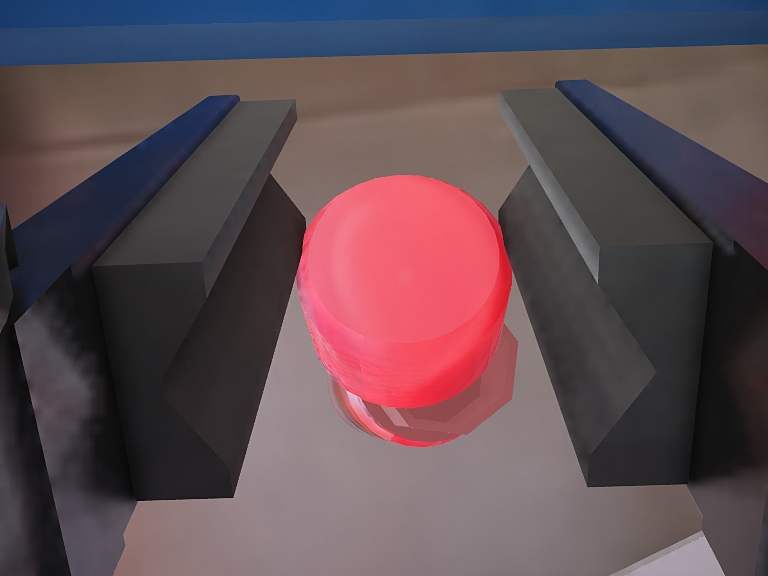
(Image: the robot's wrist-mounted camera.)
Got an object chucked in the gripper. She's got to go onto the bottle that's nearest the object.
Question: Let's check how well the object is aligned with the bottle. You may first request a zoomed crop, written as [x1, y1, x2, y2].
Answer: [230, 110, 650, 530]
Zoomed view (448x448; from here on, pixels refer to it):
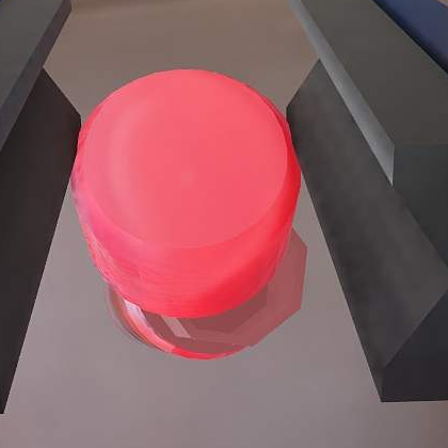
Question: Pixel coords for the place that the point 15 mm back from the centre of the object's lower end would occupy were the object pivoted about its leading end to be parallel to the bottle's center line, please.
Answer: (203, 208)
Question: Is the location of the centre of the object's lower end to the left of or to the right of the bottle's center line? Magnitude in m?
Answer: Left, 0.0074 m
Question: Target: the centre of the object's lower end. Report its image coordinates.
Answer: (187, 220)
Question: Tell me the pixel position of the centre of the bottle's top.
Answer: (231, 267)
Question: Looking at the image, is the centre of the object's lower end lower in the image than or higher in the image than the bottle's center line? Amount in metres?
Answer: Higher, 0.0061 m
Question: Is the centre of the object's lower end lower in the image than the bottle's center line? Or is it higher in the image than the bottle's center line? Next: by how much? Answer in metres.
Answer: Higher, 0.0061 m
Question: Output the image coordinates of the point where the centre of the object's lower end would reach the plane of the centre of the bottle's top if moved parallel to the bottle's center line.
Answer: (181, 225)
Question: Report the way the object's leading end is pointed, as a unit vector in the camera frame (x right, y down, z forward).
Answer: [0.04, 0.45, 0.89]
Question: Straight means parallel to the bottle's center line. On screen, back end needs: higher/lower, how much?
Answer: Lower, 18°
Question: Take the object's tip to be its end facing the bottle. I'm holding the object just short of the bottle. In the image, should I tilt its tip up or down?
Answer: Up
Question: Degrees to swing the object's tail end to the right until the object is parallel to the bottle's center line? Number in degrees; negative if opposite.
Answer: +8
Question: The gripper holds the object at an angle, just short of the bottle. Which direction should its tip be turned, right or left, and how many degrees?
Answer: Left, 8 degrees
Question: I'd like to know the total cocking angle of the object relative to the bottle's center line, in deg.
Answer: 20°
